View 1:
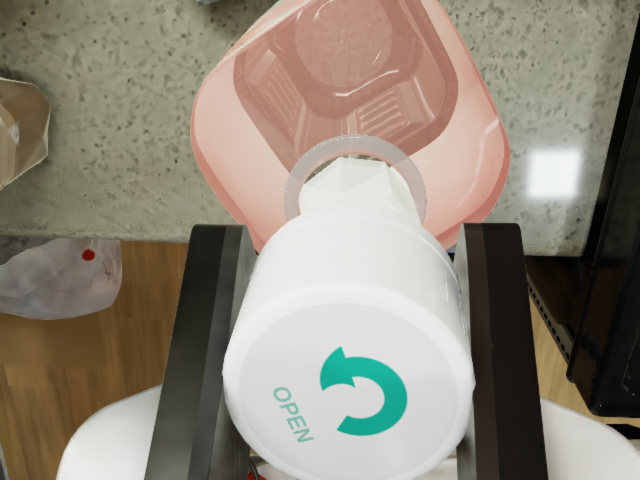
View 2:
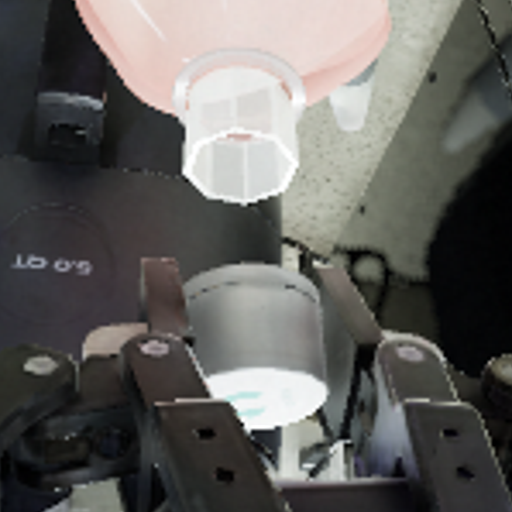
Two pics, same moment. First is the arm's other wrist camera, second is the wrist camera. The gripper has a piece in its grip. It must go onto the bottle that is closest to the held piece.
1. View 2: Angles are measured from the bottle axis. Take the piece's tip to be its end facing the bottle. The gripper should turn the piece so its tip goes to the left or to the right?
So the tip goes to the right.
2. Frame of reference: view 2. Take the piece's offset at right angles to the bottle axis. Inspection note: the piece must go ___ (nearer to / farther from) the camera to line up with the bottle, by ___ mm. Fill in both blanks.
Nearer to, 6.9 mm
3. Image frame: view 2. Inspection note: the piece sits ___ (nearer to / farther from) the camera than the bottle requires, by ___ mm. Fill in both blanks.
Farther from, 6.9 mm
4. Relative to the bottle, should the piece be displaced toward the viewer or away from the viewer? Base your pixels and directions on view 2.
Toward the viewer
